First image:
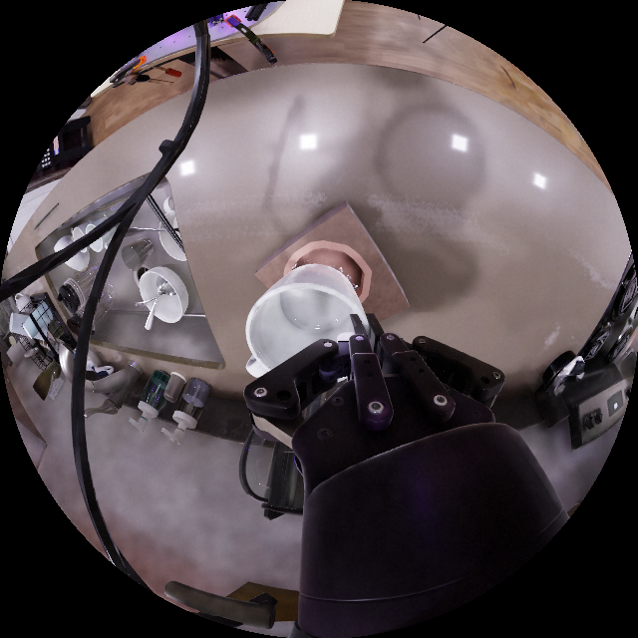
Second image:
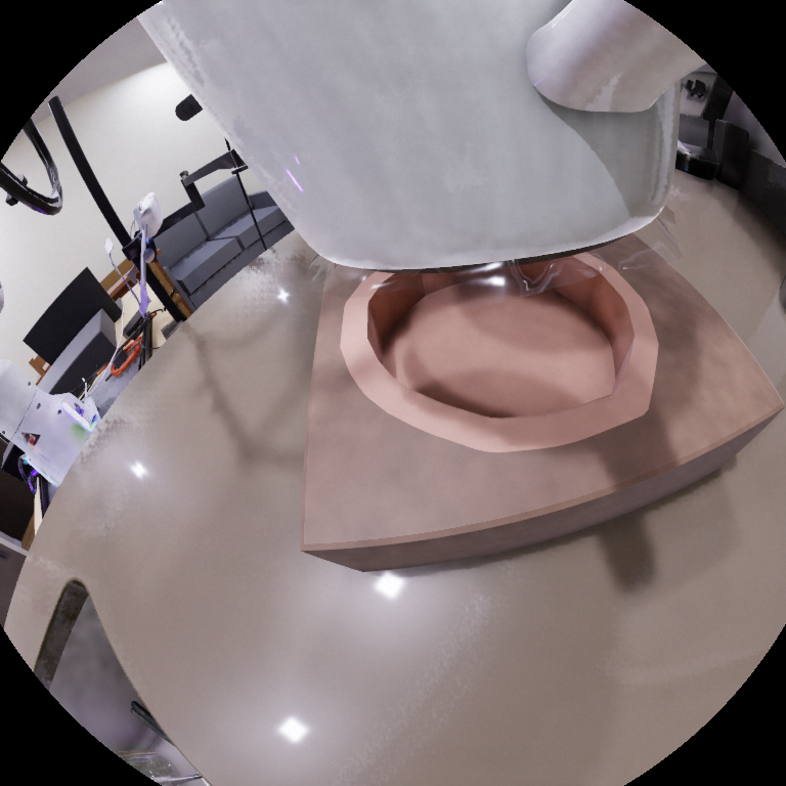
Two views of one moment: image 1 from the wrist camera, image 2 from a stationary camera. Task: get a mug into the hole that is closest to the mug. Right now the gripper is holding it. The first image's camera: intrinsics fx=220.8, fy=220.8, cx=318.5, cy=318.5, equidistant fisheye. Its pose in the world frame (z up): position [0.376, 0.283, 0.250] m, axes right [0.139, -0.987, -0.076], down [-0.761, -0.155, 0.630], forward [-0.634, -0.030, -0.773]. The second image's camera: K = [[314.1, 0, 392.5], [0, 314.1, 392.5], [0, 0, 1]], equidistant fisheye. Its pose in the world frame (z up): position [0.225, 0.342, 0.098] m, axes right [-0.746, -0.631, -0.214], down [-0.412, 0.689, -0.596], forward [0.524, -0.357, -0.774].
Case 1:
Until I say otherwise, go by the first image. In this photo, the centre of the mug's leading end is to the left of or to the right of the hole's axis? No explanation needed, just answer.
Left
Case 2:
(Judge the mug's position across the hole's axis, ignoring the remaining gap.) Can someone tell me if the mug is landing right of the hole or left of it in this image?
It's landing left of it.
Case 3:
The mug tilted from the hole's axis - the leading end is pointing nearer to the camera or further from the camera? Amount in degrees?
Further, 7.8 degrees
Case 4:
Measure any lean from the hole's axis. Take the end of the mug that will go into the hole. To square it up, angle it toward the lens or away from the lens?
Toward the lens
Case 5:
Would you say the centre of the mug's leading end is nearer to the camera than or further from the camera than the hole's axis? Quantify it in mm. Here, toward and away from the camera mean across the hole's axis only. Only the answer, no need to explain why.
Nearer, 0.1 mm
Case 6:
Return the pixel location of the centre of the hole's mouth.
x=327, y=283
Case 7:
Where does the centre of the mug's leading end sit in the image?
x=316, y=299
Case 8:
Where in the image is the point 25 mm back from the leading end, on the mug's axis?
x=314, y=312
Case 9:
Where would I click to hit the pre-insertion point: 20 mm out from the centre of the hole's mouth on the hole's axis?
x=326, y=293
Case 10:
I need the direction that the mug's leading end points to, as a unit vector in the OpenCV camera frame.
[0.08, -0.52, 0.85]
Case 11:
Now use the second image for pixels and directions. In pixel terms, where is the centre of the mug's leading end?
x=487, y=199
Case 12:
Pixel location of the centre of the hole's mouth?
x=503, y=299
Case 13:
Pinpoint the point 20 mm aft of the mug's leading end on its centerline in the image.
x=463, y=111
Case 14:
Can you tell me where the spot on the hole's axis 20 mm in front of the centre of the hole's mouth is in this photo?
x=503, y=237
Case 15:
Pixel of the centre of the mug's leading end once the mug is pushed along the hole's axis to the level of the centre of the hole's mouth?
x=491, y=315
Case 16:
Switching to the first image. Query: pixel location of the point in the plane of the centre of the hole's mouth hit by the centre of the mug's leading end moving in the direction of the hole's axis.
x=319, y=282
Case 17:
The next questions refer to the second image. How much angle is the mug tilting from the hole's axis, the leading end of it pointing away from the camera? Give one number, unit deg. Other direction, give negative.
-1.9
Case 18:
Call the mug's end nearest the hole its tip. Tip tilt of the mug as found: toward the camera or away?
As found, the tip is tilted 1.9° toward the camera.
